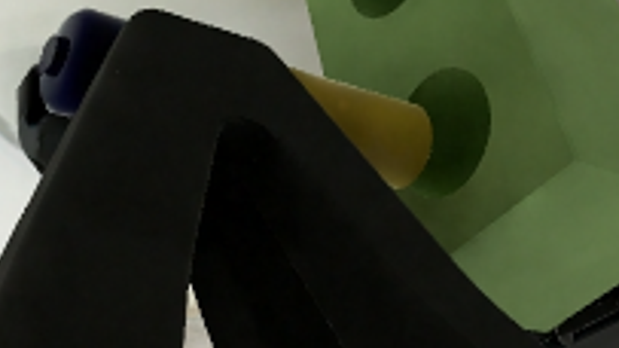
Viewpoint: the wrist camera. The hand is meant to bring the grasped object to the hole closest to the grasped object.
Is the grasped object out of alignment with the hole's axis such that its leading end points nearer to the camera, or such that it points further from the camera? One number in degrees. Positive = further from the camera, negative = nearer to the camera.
-4

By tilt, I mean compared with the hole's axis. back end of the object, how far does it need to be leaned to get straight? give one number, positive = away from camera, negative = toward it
-4°

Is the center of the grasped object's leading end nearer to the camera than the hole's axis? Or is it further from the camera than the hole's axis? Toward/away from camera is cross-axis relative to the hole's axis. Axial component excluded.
Further

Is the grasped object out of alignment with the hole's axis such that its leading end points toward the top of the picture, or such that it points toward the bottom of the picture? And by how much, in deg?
Up, 1 degree

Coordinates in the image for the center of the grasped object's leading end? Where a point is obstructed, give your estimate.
(408,146)

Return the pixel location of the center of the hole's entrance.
(441,131)

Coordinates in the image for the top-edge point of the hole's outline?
(459,67)

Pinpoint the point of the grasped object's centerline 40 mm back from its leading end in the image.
(69,59)

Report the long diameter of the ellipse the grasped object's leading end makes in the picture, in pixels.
86 px

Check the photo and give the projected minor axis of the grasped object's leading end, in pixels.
51 px

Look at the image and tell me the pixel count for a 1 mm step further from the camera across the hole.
5.9

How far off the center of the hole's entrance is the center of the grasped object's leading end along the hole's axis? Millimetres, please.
2.8 mm

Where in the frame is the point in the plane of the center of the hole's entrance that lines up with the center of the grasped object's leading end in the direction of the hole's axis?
(425,151)
